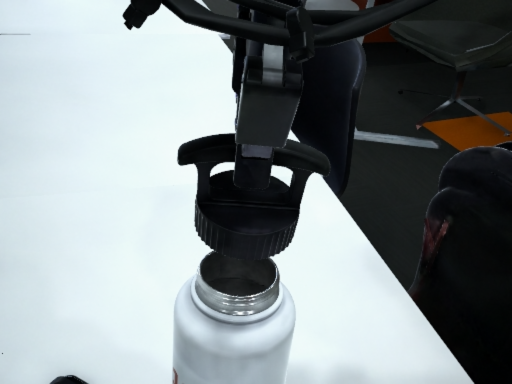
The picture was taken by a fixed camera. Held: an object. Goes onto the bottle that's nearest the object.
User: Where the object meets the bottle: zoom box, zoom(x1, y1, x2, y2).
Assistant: zoom(140, 140, 340, 340)
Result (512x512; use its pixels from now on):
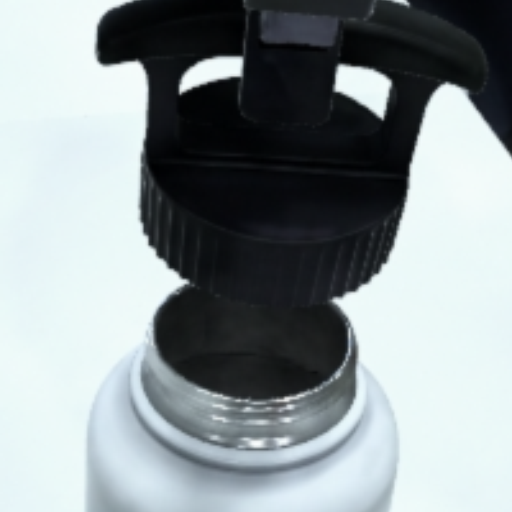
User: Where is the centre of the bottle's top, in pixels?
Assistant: [253, 332]
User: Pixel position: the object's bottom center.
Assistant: [267, 218]
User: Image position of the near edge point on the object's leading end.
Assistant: [259, 307]
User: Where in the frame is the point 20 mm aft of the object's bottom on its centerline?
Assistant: [276, 160]
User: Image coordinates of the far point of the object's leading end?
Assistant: [275, 140]
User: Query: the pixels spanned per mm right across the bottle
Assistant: 3.6
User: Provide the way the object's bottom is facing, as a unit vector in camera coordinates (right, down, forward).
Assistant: [-0.13, 0.79, 0.60]
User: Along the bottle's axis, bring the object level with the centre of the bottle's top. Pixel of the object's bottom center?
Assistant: [257, 331]
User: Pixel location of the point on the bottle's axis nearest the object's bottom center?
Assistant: [263, 219]
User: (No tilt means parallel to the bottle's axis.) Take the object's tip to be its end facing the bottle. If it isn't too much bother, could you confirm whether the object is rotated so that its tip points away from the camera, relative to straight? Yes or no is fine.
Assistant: Yes
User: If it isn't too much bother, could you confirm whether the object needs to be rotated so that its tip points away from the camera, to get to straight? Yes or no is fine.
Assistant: No
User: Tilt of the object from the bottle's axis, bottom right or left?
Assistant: Left
